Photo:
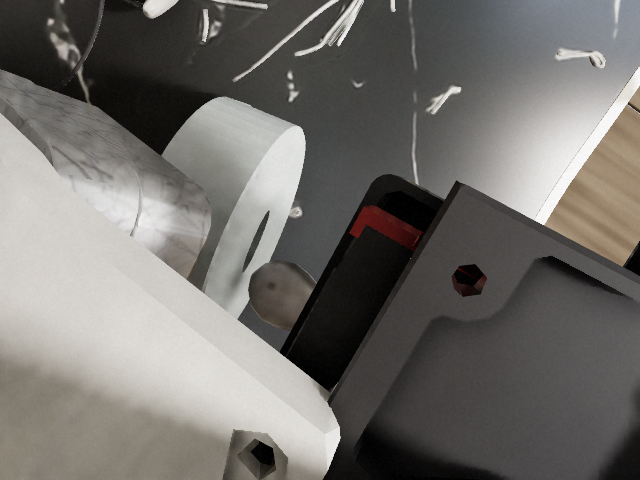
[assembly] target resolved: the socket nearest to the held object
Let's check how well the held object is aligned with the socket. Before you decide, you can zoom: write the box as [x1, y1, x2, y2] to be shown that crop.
[170, 130, 380, 340]
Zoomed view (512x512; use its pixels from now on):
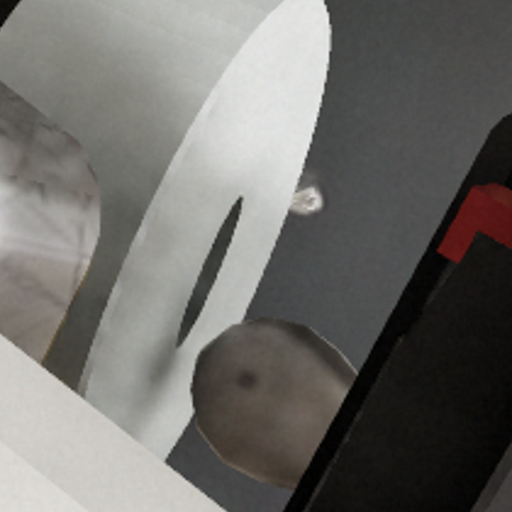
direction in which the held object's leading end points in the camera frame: [-0.80, -0.50, 0.32]
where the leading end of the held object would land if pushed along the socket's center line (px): (176, 341)
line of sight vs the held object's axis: 68°
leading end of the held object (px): (203, 353)
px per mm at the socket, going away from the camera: 1.8
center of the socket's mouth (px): (209, 272)
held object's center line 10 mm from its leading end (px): (273, 401)

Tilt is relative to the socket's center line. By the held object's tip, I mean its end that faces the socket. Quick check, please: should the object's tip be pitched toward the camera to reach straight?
Yes

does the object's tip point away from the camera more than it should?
yes

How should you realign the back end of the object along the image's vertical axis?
Tilt it up

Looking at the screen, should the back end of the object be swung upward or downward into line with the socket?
upward
